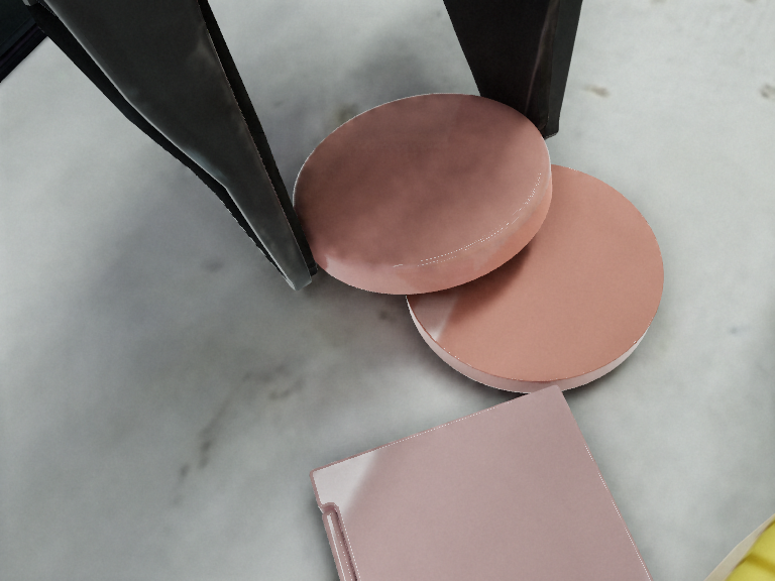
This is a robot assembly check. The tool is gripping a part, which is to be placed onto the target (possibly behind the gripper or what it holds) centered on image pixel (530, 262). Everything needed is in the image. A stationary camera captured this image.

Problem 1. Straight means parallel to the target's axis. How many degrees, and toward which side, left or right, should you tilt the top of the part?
8 degrees, right
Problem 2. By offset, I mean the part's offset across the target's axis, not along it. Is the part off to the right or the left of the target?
It's off to the left.
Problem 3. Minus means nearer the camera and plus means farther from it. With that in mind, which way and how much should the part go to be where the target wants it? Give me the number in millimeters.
-12.8 mm
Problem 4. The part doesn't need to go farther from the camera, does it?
No, it doesn't.
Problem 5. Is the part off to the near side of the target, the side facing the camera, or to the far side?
far
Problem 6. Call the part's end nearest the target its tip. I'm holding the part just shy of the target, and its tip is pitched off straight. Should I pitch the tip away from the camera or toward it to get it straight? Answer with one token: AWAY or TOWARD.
AWAY
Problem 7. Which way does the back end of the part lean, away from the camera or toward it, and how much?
Away from the camera, 10 degrees.
